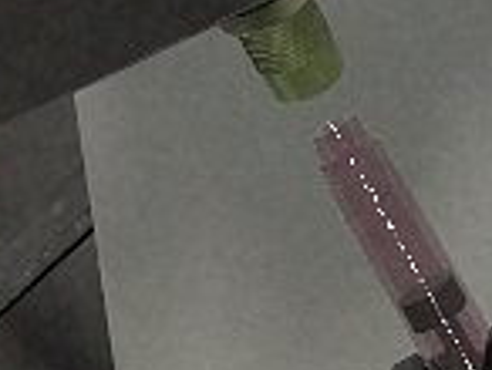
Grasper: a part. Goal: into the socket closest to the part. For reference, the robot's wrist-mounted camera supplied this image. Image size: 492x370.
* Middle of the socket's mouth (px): (310, 80)
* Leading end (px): (332, 125)
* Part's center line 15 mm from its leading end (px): (403, 248)
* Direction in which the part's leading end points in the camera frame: [-0.50, -0.87, 0.01]
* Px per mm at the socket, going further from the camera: 4.2
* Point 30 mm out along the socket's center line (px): (425, 285)
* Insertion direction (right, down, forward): [-0.42, -0.85, -0.33]
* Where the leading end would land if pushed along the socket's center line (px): (319, 102)
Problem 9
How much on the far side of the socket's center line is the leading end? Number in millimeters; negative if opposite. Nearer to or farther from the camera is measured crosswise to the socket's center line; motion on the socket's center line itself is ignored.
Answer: -5.4
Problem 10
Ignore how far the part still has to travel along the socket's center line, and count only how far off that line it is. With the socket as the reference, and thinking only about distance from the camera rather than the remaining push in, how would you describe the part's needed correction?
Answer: Further from the camera
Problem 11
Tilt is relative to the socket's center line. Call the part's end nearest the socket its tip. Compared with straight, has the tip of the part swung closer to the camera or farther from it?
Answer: farther
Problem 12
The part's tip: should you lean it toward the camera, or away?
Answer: toward
